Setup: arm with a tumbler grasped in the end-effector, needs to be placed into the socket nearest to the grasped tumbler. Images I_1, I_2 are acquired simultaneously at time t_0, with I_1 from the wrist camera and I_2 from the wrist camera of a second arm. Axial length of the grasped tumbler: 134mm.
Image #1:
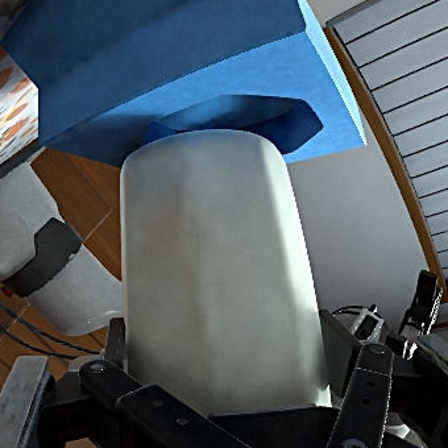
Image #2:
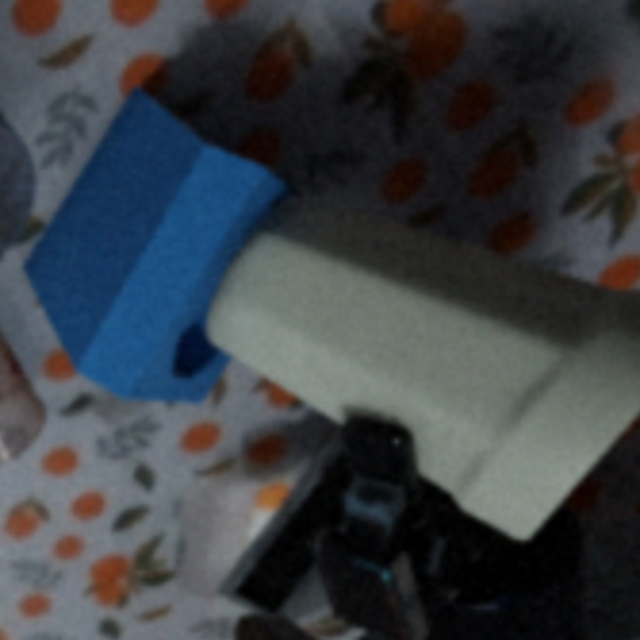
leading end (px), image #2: [253, 269]
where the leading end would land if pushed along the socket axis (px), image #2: [247, 267]
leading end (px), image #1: [199, 158]
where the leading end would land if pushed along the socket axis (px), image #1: [198, 153]
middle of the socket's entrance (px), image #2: [225, 307]
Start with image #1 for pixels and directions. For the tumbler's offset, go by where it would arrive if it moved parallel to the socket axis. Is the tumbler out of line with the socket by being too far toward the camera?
No
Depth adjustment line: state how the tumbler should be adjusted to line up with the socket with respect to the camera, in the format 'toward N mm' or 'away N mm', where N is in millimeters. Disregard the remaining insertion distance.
toward 11.8 mm
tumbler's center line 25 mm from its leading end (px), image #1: [207, 216]
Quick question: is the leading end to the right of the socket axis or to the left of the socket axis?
left
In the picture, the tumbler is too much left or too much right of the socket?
Too much left
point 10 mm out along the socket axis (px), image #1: [236, 161]
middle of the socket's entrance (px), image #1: [232, 138]
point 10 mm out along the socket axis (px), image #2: [247, 317]
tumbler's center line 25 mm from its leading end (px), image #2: [310, 295]
